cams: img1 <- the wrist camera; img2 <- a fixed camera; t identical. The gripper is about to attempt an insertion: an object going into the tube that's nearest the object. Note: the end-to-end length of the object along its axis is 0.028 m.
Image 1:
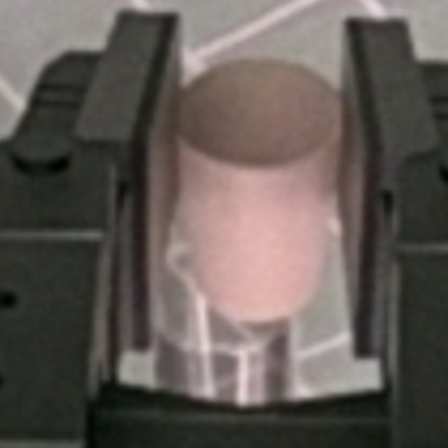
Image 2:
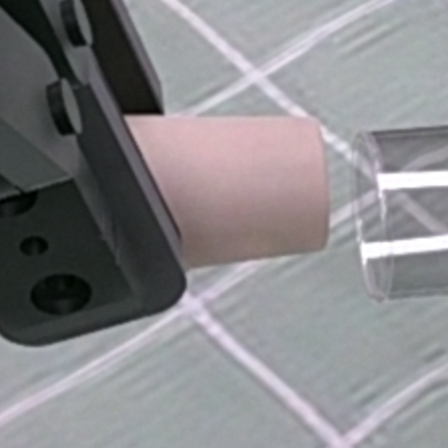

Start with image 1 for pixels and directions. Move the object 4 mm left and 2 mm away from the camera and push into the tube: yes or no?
Yes. It's already straight, so go ahead.

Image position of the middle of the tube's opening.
(221, 290)

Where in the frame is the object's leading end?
(256, 276)

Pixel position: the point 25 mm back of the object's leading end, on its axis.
(259, 128)

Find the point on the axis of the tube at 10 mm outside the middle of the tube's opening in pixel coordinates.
(220, 236)

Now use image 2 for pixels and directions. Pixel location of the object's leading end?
(320, 183)

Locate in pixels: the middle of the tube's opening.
(365, 217)

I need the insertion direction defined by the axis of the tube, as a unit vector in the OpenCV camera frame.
[1.00, -0.07, 0.06]

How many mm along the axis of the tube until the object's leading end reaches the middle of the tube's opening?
5 mm

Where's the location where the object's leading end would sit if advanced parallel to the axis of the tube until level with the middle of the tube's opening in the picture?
(359, 180)

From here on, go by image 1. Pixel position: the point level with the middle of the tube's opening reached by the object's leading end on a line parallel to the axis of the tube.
(256, 300)

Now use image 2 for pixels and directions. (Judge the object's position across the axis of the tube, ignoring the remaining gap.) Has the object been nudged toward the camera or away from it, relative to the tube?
Away from it

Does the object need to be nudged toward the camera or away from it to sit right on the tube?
Toward it
